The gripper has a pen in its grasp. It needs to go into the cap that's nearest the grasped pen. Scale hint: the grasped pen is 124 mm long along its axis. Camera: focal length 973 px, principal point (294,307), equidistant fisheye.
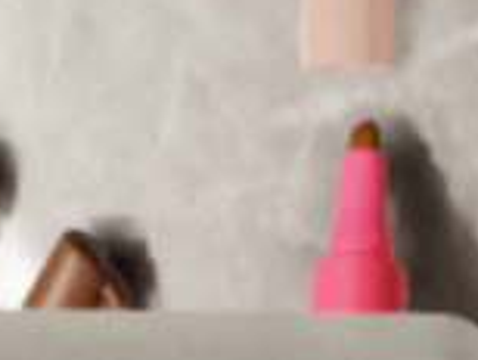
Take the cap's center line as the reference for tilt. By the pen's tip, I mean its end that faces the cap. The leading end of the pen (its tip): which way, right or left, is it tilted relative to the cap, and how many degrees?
Right, 2°
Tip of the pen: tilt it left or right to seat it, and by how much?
Left by 2°
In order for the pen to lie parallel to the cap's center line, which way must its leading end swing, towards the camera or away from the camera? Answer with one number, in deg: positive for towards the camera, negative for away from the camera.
+28
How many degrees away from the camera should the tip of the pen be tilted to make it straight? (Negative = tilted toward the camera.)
-28°
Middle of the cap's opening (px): (345,67)
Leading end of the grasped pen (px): (367,119)
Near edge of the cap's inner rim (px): (345,66)
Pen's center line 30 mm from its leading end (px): (360,289)
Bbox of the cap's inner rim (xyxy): [314, 66, 377, 68]
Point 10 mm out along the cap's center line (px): (345,127)
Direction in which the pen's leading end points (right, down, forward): [0.06, -0.96, 0.28]
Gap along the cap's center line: 9 mm
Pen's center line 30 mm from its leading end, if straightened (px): (365,295)
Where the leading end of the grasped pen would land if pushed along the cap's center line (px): (367,67)
